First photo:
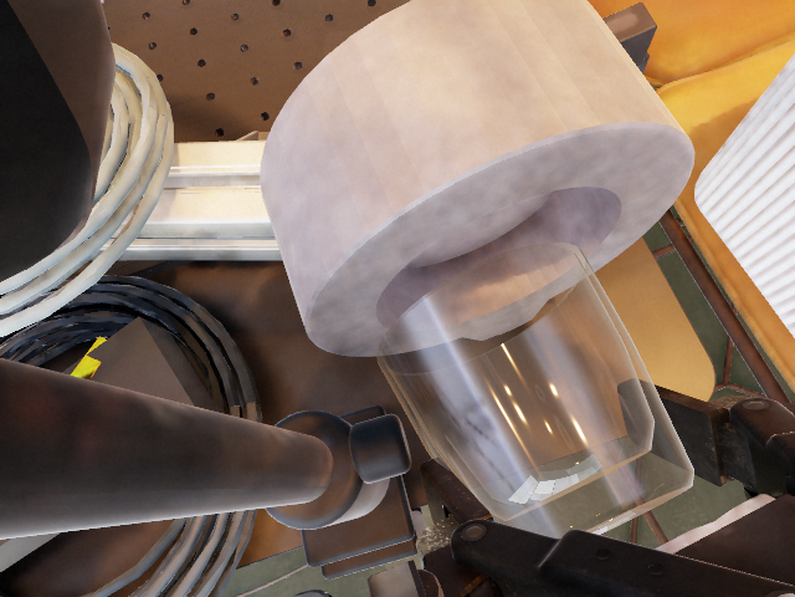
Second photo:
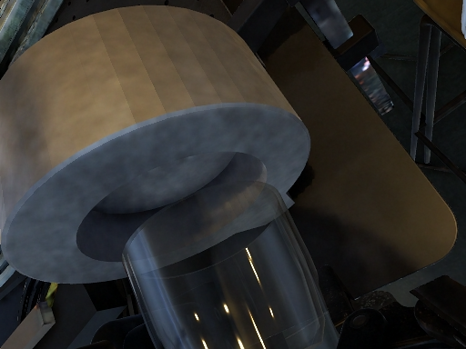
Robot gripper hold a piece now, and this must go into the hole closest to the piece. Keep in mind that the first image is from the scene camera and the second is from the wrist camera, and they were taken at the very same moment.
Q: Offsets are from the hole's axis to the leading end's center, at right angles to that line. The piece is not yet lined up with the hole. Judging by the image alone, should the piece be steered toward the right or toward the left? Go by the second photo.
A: Toward the left

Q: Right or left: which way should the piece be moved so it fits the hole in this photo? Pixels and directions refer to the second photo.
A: left

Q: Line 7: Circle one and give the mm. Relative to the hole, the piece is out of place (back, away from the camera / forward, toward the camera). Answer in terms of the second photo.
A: Back, away from the camera, 22.0 mm

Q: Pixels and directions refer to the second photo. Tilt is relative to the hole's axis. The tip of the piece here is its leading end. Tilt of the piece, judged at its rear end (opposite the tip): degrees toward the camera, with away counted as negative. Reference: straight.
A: 7°
